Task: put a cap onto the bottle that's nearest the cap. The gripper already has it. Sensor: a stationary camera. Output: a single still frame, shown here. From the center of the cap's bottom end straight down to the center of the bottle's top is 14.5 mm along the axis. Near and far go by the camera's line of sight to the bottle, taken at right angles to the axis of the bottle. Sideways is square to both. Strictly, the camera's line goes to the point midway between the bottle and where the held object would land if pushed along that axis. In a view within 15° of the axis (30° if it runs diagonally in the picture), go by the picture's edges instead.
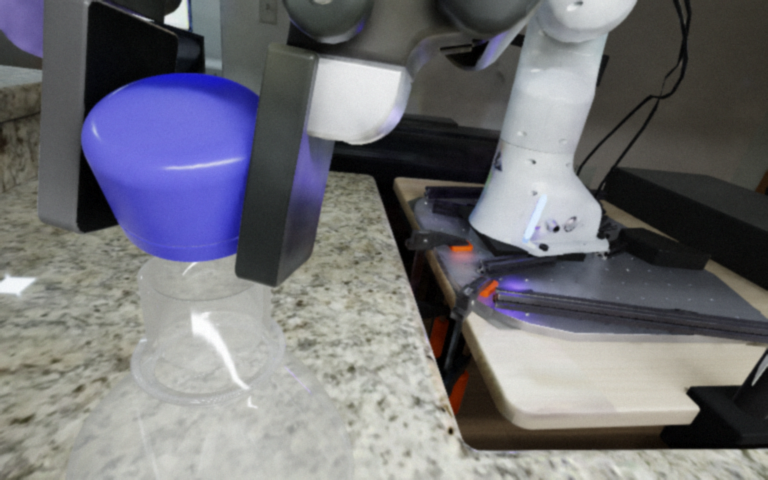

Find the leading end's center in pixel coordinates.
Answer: [206, 201]
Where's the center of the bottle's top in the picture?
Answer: [208, 269]
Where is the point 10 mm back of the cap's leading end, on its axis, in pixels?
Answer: [194, 161]
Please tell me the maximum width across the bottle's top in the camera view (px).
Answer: 135
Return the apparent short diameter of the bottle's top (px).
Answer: 64
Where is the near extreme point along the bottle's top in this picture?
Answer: [210, 305]
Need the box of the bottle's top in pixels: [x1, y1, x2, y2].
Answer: [137, 241, 271, 305]
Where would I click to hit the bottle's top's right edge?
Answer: [271, 264]
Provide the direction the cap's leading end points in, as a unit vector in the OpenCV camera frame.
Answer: [-0.13, 0.63, 0.76]
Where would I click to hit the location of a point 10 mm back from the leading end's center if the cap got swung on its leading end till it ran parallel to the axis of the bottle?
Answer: [203, 150]
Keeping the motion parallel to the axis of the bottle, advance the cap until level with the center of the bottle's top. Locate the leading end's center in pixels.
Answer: [210, 265]
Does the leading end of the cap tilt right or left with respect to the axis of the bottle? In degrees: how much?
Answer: 9° right
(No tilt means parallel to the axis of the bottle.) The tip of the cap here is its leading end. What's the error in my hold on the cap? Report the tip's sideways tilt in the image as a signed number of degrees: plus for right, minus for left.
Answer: 9°
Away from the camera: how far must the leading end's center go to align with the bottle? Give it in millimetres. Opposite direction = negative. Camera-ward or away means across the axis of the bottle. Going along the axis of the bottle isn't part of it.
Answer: -2
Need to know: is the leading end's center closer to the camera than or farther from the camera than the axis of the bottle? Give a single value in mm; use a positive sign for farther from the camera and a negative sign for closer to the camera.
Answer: +2
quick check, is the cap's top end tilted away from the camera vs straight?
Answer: no
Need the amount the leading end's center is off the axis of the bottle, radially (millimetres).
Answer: 2
